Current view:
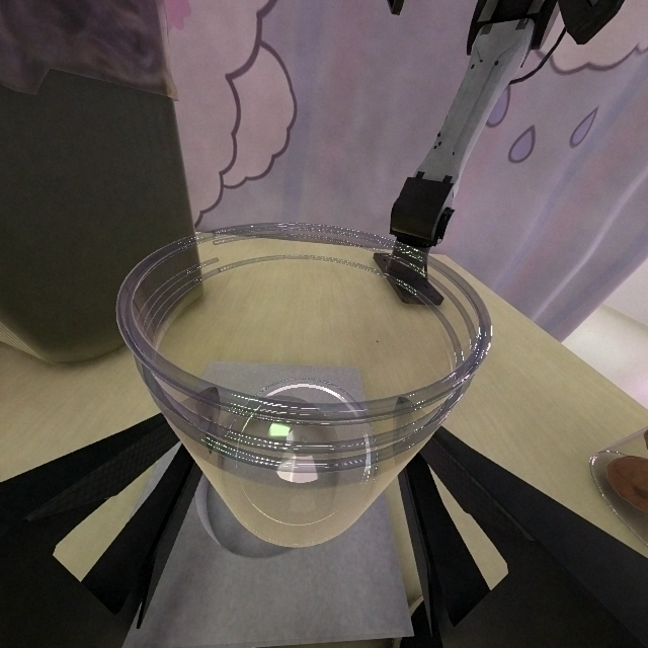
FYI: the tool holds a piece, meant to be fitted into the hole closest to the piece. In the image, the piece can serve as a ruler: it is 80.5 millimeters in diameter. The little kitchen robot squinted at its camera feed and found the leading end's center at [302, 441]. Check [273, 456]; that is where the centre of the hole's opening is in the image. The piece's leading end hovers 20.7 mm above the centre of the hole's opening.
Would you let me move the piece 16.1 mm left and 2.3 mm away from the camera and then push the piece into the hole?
Yes. It's already straight, so go ahead.
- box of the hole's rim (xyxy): [195, 395, 342, 557]
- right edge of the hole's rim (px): [341, 449]
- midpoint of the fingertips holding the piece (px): [305, 404]
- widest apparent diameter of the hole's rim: 168 px
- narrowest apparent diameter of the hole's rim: 140 px
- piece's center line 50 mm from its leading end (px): [307, 386]
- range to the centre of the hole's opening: 15.3 cm
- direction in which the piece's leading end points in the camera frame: [-0.10, 0.78, 0.62]
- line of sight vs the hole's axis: 21 degrees
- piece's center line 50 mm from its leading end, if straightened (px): [308, 384]
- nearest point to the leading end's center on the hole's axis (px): [272, 440]
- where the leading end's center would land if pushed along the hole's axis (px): [301, 457]
